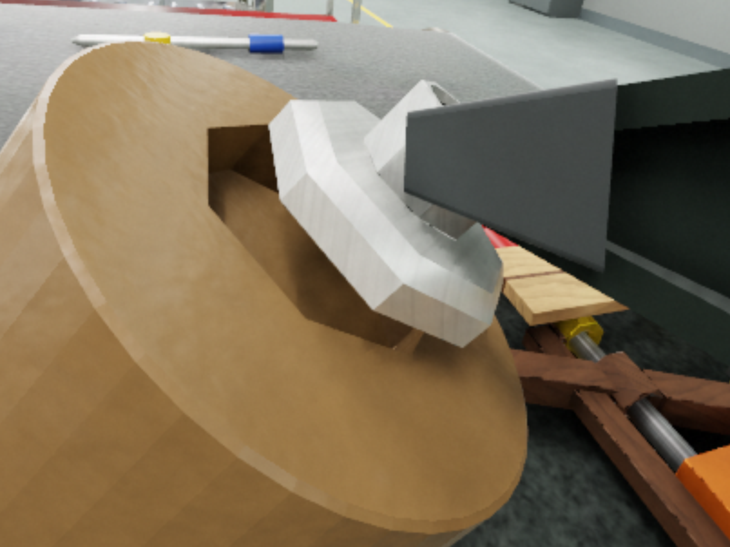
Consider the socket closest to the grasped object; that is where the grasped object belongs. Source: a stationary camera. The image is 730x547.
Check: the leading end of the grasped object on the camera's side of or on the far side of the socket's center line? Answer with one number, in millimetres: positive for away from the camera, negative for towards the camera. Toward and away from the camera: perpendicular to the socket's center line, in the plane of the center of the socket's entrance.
-2
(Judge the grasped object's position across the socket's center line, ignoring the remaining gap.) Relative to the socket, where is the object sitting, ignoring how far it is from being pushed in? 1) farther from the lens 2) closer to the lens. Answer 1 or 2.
2
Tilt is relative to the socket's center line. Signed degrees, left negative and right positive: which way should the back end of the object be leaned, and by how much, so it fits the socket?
-2°
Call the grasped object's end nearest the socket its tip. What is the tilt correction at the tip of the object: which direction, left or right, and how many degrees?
Right, 2°
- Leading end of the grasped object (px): [378, 219]
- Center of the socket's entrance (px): [328, 222]
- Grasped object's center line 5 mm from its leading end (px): [398, 200]
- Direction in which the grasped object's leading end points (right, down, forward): [-0.67, 0.68, 0.28]
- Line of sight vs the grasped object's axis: 68 degrees
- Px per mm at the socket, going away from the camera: 2.4
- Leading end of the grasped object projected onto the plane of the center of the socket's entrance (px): [348, 249]
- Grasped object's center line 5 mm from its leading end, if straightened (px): [397, 199]
